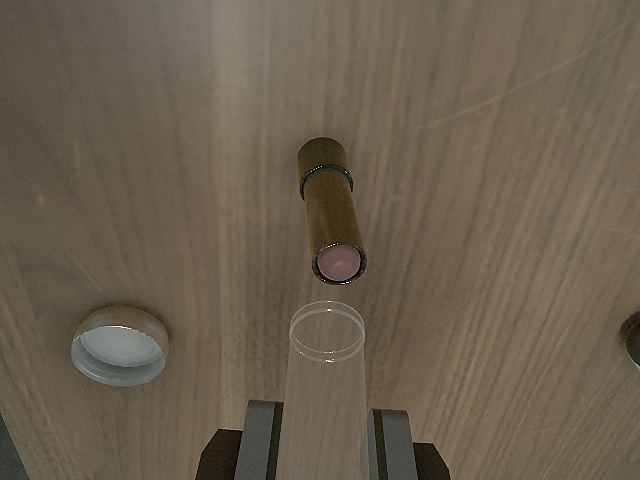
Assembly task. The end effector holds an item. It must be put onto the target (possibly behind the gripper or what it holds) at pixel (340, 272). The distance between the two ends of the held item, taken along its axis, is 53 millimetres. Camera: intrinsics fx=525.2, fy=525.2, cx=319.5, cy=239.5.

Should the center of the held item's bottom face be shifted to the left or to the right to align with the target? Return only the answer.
Right
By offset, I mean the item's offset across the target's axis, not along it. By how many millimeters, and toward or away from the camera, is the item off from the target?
3.5 mm away from the camera.
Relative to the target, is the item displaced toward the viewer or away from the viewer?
Away from the viewer
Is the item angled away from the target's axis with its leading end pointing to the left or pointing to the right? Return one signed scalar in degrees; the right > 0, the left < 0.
6
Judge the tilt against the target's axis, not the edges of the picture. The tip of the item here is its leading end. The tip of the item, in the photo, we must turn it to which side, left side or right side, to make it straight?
left
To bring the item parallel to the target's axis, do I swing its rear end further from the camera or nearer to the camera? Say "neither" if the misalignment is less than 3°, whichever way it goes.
neither
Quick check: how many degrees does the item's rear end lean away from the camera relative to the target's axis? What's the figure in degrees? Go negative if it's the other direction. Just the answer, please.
-1
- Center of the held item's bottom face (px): (327, 327)
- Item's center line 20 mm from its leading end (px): (325, 395)
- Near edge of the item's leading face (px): (323, 300)
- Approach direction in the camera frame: [-0.08, -0.60, 0.79]
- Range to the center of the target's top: 13.8 cm
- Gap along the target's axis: 15.4 mm
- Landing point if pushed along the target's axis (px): (322, 285)
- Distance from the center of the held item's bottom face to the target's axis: 6.4 mm
